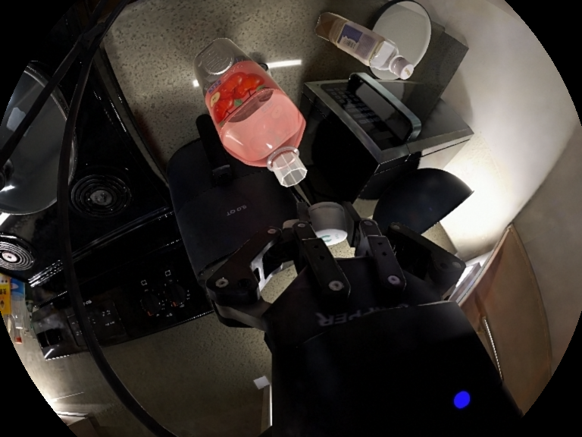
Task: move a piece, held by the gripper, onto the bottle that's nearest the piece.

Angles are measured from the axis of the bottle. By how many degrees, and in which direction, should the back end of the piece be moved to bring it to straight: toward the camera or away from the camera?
16°, away from the camera
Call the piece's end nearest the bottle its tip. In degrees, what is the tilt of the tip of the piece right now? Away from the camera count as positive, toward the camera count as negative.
+16°
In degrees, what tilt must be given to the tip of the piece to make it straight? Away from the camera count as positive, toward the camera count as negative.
-16°
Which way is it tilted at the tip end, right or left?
right
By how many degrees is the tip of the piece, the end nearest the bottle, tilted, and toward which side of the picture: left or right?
20° to the right
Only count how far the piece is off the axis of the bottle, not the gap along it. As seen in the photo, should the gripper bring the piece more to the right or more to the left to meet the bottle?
It should bring it more to the left.
